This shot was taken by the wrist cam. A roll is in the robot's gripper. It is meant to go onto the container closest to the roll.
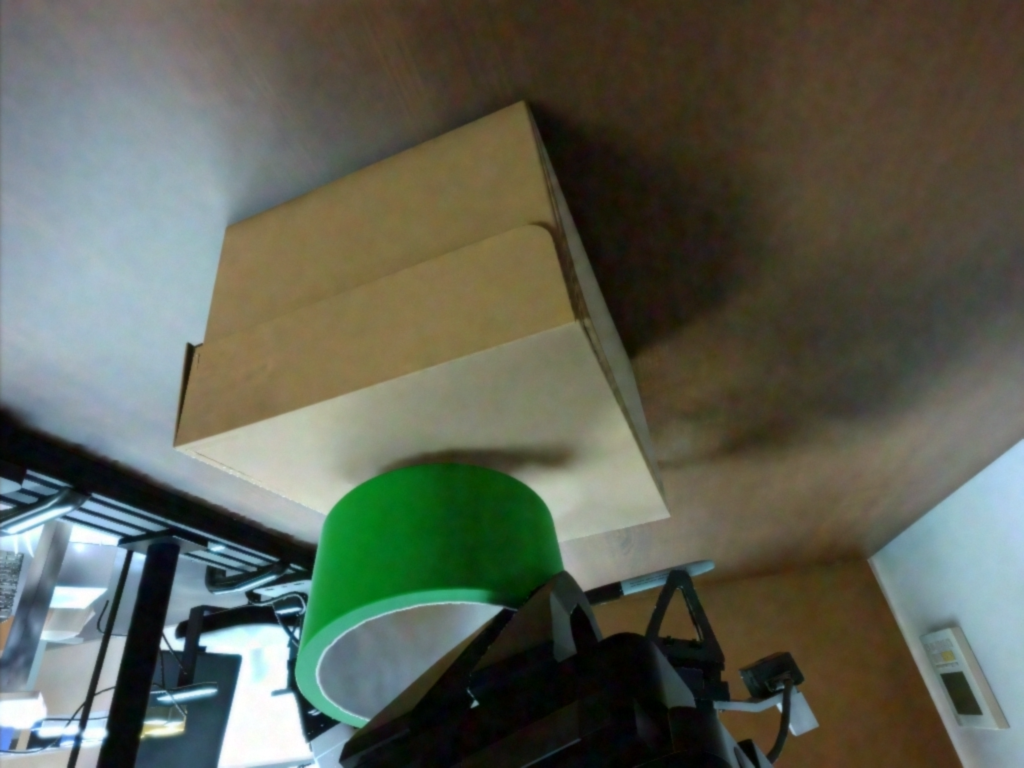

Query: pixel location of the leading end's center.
(439, 545)
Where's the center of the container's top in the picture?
(486, 494)
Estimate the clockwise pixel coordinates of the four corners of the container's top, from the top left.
(165, 451), (581, 320), (672, 518), (446, 567)
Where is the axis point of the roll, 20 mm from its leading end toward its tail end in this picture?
(441, 591)
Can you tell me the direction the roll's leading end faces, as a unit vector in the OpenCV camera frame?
[-0.12, -0.60, 0.79]
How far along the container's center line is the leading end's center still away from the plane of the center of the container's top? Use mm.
22.7 mm
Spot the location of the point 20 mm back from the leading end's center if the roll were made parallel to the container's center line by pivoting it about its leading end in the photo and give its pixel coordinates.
(442, 599)
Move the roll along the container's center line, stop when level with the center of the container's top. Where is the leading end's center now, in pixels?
(437, 490)
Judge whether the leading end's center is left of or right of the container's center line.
Left
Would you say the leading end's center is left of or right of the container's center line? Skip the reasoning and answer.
Left
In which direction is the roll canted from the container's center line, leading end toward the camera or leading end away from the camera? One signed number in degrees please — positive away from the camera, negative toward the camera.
21.5
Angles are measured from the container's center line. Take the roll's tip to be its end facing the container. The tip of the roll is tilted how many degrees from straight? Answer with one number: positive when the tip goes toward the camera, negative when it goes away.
-21.5°
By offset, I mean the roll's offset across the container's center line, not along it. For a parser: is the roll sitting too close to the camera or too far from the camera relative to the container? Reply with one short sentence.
It is too close to the camera.
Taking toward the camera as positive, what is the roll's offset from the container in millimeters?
9.3 mm
